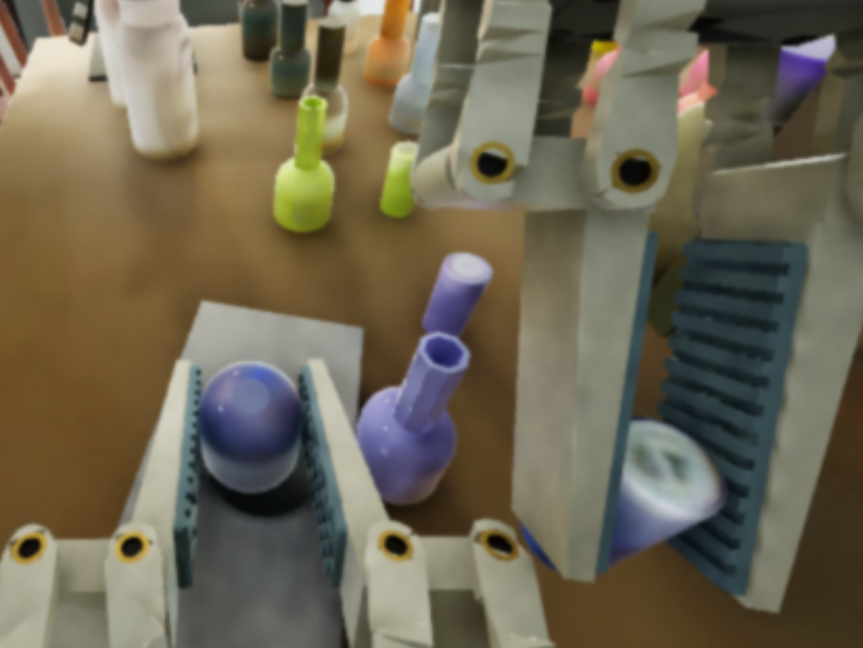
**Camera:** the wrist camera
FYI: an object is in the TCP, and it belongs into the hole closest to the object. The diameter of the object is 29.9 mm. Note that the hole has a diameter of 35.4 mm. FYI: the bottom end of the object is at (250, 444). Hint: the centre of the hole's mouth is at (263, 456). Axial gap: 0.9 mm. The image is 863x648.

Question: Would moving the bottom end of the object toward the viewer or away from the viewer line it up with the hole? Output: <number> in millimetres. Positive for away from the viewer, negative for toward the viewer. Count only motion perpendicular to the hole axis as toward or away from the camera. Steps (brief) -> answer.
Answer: Bottom at (250, 444), hole at (263, 456)
Gap along the axis ≈ 0.9 mm
Pushed straight in, it lands at (250, 445)
Its miss has a component of 9.6 px away from the viewer
Scale that way ≈ 3.12 px/mm
Offset = 9.6 / 3.12 = 3.1 mm
Answer: -3.1

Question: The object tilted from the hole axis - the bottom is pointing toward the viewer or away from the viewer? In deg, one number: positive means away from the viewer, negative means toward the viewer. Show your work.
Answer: Bottom at (250, 444)
30 mm back along its center line: (250, 399)
If it were straight, that would be at (250, 392)
The difference has a component of 7.0 px toward the viewer
At about 3.33 px/mm, that's 7.0 / 3.33 = 2.1 mm
Its upper end leans asin(2.1 / 30) = 4° that way, so its bottom points away from the viewer
Answer: +4

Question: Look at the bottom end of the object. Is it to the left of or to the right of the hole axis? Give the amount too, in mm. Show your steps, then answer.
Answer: Bottom at (250, 444), hole at (263, 456)
Gap along the axis ≈ 0.9 mm
Pushed straight in, it lands at (250, 445)
Its miss has a component of 13.9 px to the left
Scale that way ≈ 3.26 px/mm
Offset = 13.9 / 3.26 = 4.3 mm
Answer: left, 4.3 mm
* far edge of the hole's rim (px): (264, 404)
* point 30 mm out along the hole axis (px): (266, 405)
